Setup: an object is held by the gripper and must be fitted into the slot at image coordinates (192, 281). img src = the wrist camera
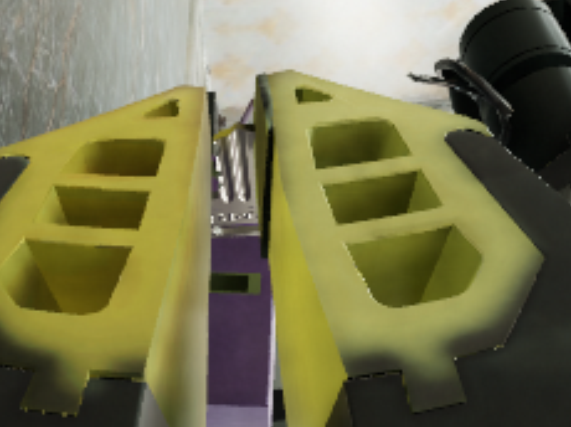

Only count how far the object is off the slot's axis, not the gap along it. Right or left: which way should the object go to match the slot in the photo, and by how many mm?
Left, 14.8 mm
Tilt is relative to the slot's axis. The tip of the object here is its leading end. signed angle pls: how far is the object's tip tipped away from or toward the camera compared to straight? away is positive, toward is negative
+12.0°
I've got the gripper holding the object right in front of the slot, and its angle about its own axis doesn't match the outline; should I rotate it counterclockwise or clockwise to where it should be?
Rotate it 6.2° clockwise.
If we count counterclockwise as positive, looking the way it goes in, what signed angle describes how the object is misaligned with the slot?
6.2°
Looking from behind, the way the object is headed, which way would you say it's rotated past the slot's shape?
Counterclockwise.
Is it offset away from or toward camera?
Toward
